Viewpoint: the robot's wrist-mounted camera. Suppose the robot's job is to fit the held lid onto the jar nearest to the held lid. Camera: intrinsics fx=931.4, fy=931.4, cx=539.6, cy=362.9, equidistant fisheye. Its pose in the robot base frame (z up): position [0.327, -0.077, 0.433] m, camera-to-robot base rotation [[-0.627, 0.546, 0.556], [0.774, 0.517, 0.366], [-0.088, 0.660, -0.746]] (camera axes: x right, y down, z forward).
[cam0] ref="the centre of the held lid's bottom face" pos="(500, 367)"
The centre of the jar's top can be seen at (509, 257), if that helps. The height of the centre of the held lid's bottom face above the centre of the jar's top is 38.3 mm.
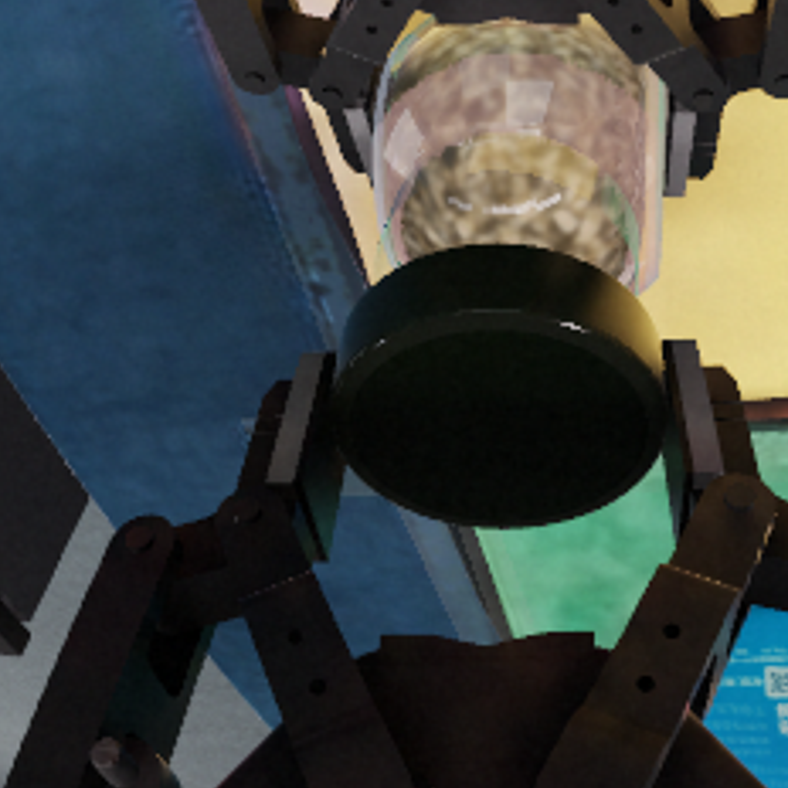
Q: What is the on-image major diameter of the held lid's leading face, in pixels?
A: 322 px
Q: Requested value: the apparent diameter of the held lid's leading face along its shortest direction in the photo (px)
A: 224 px
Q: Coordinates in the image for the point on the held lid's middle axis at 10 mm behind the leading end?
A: (499, 404)
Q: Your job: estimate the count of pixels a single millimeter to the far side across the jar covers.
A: 3.5
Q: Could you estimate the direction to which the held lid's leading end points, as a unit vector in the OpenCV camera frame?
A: [-0.01, -0.72, 0.69]
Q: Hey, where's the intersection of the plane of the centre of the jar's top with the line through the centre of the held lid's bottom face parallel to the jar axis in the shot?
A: (520, 257)
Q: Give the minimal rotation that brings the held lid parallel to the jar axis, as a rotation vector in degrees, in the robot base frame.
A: [7, 0, 0]
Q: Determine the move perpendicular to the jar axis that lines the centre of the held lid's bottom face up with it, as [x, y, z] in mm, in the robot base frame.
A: [1.7, -1.8, 0.0]
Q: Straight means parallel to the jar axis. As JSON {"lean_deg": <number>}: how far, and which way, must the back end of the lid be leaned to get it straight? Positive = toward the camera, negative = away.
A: {"lean_deg": 4}
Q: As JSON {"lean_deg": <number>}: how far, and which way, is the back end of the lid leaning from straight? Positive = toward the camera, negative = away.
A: {"lean_deg": -4}
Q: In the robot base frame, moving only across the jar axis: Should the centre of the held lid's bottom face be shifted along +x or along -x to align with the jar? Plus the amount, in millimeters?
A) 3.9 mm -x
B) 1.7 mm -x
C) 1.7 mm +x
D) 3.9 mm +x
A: C
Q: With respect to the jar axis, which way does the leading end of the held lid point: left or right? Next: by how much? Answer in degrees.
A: Left, 6°
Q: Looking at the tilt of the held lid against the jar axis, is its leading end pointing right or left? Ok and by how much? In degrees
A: Left, 6°
